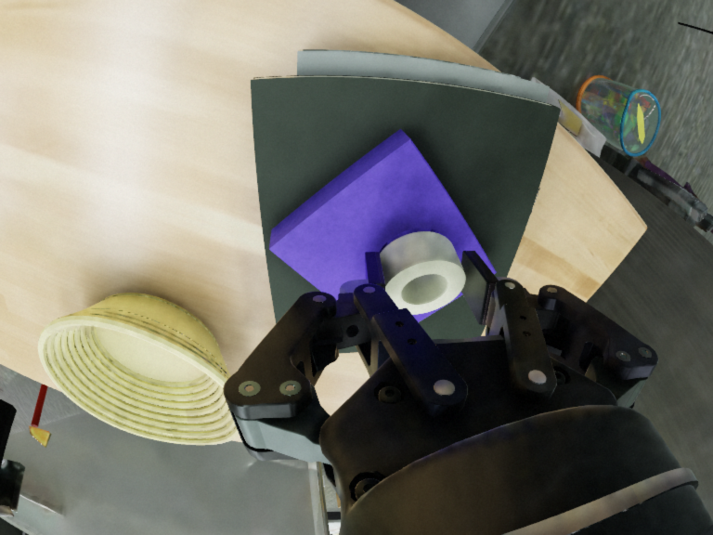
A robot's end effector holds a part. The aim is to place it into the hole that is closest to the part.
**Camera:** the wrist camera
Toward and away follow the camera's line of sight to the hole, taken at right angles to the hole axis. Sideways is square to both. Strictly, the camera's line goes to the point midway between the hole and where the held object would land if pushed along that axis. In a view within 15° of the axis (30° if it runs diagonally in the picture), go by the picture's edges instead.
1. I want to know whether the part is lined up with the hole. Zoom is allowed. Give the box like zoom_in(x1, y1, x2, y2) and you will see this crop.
zoom_in(350, 190, 500, 340)
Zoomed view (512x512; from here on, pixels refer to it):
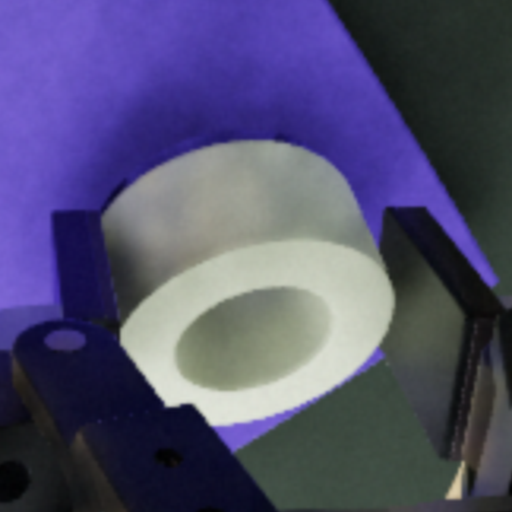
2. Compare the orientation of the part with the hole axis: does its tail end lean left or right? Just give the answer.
Left
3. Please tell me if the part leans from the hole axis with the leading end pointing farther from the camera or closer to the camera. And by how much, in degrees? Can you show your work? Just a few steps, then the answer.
If it were straight, the part would be seen about 41° from end-on
It's seen about 51° from end-on
Its tail end leans 51 - 41 = 10° farther from the camera, so its leading end points closer to the camera
=> 10 degrees closer
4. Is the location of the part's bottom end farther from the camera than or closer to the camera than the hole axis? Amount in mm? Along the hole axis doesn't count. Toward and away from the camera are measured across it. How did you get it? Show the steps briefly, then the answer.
Leading end at (222,241), hole at (221,247)
Gap along the axis ≈ 8.1 mm
Pushed straight in, it lands at (208,211)
Its miss has a component of 38.4 px closer to the camera
Scale that way ≈ 4.66 px/mm
Offset = 38.4 / 4.66 = 8.2 mm
=> 8.2 mm closer
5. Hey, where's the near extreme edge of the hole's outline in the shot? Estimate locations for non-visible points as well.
(175,143)
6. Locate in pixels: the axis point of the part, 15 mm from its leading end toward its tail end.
(247,316)
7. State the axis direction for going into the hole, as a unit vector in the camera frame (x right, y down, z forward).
[-0.13, -0.62, 0.78]
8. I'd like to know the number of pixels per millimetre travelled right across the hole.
6.0
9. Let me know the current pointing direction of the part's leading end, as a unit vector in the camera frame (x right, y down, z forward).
[-0.14, -0.74, 0.65]
